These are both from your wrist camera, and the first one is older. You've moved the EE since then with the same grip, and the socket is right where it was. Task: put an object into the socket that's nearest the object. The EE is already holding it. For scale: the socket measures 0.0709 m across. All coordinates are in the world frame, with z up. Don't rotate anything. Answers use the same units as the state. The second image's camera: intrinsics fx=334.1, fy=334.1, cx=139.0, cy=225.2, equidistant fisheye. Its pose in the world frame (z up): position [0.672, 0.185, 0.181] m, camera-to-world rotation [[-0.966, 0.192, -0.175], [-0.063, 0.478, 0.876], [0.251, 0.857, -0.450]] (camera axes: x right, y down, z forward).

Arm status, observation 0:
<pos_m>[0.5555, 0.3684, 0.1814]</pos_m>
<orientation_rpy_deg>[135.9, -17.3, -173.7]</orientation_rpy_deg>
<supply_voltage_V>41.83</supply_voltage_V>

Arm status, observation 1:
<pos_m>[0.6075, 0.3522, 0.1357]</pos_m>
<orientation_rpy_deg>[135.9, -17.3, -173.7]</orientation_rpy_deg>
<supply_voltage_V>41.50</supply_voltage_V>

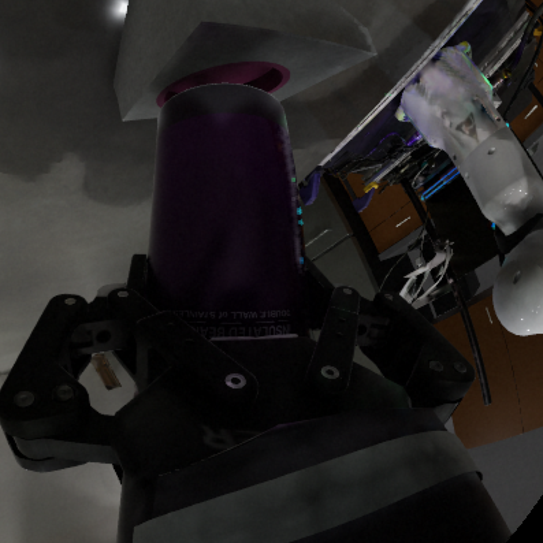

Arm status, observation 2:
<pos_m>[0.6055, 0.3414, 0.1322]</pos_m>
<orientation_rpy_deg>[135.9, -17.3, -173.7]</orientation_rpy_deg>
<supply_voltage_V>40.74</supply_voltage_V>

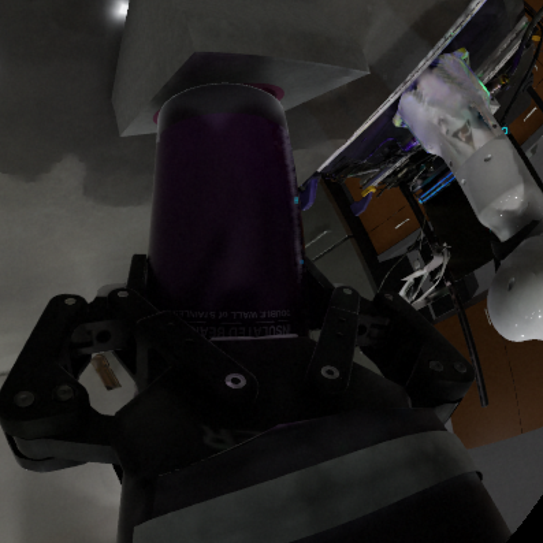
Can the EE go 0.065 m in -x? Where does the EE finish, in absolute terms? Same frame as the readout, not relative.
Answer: [0.5405, 0.3414, 0.1322]
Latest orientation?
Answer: [135.9, -17.3, -173.7]
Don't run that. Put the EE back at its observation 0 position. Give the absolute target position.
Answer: [0.5555, 0.3684, 0.1814]
